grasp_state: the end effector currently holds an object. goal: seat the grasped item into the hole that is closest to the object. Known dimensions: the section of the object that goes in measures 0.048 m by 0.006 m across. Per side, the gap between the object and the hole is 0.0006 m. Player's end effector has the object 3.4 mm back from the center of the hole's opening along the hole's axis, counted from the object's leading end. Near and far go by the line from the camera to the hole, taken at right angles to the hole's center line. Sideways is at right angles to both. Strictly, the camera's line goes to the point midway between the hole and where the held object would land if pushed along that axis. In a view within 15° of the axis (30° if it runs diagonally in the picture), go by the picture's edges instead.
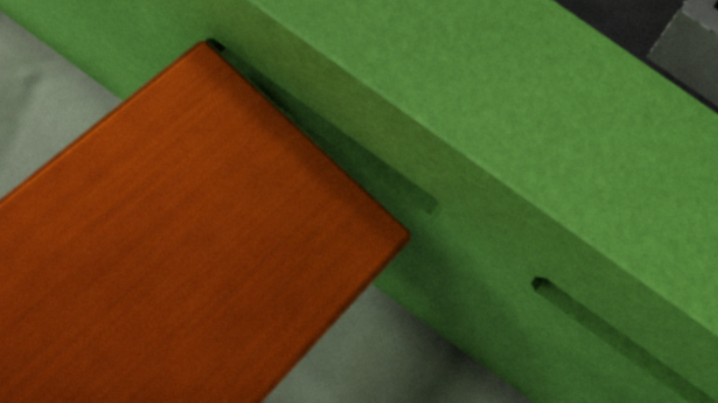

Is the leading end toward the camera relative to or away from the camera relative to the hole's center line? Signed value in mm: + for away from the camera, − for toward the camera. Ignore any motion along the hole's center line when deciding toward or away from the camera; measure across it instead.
-0.1

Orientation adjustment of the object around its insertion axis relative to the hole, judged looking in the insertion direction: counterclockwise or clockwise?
counterclockwise

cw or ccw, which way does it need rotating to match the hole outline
ccw

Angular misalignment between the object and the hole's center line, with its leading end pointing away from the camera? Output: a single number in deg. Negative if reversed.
3

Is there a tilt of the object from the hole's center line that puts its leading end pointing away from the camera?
yes

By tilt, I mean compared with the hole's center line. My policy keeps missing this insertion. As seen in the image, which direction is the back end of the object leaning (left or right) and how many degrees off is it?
Left, 5 degrees

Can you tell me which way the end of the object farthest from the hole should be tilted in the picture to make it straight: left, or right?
Right
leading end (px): (307, 139)
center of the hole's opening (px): (322, 127)
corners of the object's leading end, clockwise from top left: (205, 32), (418, 233), (407, 243), (200, 48)
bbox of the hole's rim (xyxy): [207, 38, 442, 215]
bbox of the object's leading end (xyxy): [200, 32, 418, 243]
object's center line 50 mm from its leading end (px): (67, 362)
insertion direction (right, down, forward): [0.54, -0.69, 0.49]
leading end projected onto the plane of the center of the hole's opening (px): (320, 125)
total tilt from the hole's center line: 5 degrees
